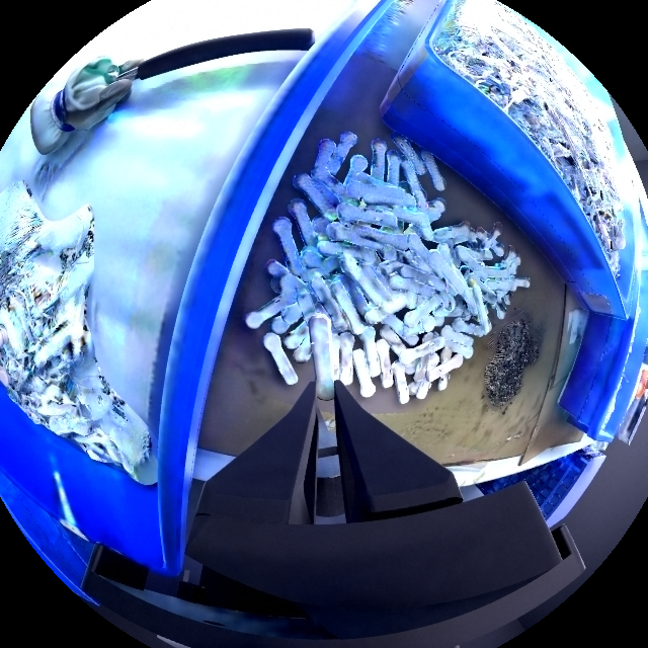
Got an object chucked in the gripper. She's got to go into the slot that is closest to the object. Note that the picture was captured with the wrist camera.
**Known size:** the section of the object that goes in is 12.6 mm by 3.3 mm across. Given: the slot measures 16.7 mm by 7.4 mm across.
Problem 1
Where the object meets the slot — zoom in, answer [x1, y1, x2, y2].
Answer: [230, 280, 450, 500]
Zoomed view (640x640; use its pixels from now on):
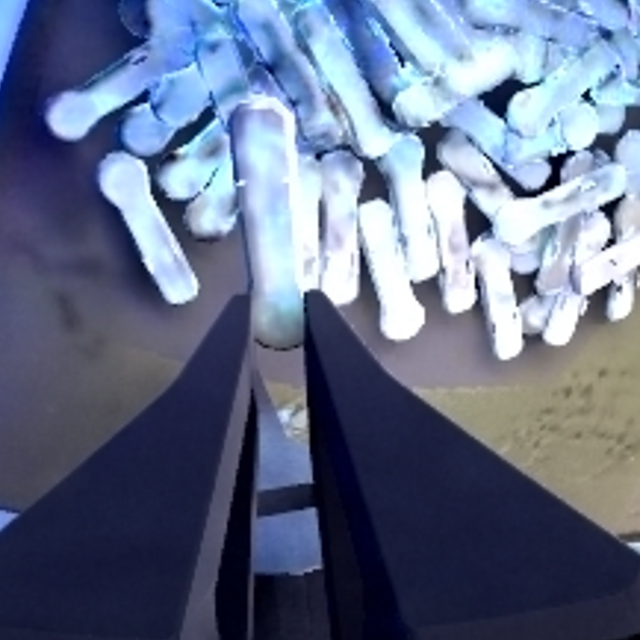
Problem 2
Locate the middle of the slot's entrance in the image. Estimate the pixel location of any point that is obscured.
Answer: [275, 501]
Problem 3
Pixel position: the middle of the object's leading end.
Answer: [283, 349]
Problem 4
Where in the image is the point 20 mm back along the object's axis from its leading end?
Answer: [271, 235]
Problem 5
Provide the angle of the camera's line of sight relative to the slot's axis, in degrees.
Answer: 49°
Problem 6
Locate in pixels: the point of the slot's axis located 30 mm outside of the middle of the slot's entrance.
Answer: [259, 364]
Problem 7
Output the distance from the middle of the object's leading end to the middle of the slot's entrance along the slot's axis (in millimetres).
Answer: 32.1 mm
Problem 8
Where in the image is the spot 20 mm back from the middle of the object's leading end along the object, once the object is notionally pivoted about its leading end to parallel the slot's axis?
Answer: [272, 235]
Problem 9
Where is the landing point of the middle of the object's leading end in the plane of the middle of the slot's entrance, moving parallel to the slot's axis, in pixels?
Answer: [298, 497]
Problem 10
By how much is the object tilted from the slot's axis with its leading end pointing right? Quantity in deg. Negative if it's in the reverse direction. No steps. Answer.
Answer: 0
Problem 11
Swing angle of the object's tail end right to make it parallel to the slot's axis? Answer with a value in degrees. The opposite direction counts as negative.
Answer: 0
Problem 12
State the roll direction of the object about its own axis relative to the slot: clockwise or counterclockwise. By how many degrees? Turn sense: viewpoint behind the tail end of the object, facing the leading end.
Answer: Clockwise, 16°
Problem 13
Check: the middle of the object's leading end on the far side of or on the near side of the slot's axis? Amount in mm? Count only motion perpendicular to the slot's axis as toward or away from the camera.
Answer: Far side, 0.5 mm
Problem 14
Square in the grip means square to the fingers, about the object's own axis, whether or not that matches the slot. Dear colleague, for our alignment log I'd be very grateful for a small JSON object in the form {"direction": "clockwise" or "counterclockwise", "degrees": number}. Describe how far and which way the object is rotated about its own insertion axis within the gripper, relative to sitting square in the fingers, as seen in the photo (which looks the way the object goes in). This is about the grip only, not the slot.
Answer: {"direction": "clockwise", "degrees": 7}
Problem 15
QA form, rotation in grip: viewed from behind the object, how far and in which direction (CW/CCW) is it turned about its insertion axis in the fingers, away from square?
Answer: 7° CW
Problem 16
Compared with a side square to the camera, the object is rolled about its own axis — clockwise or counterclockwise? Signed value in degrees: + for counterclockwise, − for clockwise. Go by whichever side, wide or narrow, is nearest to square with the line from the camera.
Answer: -9
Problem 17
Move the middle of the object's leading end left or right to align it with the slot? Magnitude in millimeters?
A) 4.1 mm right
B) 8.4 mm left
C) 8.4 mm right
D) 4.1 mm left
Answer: D
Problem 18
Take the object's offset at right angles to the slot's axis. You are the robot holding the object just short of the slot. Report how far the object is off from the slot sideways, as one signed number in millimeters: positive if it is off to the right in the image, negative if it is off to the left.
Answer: +4.1 mm
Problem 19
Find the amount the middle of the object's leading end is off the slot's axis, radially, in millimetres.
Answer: 4.1 mm
